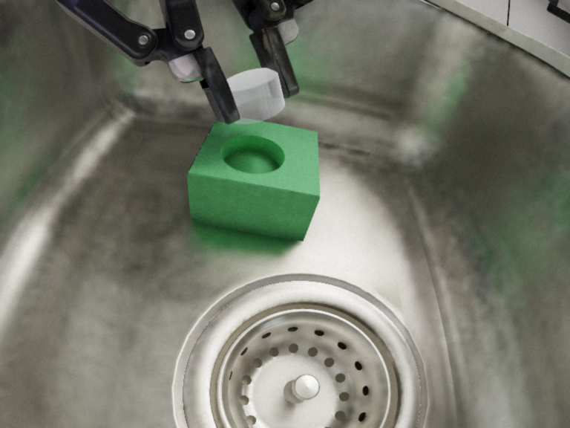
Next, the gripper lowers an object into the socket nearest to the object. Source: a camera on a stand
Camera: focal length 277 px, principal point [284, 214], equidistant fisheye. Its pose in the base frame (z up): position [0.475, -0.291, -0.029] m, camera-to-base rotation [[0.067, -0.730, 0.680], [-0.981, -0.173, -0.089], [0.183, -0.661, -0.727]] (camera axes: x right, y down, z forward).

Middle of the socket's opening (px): [252, 152]
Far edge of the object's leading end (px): [258, 97]
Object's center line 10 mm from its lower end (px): [251, 92]
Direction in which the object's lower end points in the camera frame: [0.20, 0.65, 0.73]
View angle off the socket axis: 54°
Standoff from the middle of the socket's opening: 19 mm
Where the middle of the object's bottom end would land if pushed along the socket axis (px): [252, 138]
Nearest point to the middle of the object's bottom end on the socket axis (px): [257, 121]
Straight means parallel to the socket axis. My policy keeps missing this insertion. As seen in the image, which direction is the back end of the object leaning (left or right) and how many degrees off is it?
Left, 22 degrees
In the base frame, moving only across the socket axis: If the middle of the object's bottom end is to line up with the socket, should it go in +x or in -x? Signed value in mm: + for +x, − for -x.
-13
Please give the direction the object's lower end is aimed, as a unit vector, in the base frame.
[0.04, -0.37, -0.93]
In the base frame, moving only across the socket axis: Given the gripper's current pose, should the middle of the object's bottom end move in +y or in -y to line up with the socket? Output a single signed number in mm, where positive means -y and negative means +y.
2
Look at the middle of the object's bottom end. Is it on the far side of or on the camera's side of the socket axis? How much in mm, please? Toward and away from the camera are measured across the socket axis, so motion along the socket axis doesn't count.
13 mm to the far side
